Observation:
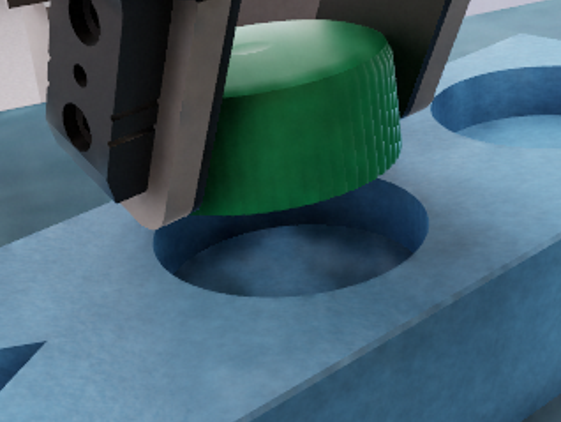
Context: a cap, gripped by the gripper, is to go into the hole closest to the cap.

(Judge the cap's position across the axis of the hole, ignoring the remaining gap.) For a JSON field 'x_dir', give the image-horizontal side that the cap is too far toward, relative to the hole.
left
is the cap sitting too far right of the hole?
no
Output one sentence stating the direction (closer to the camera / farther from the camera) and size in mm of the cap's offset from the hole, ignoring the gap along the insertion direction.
The cap is 3.3 mm farther from the camera.
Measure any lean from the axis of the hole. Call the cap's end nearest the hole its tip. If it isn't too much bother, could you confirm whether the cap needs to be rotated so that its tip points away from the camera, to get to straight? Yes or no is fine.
Yes
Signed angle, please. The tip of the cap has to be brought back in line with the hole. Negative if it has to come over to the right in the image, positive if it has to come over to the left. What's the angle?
2.4°
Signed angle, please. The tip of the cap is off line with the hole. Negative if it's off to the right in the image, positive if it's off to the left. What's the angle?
-2.4°
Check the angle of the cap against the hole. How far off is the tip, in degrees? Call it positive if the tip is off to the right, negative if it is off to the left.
+2.4°
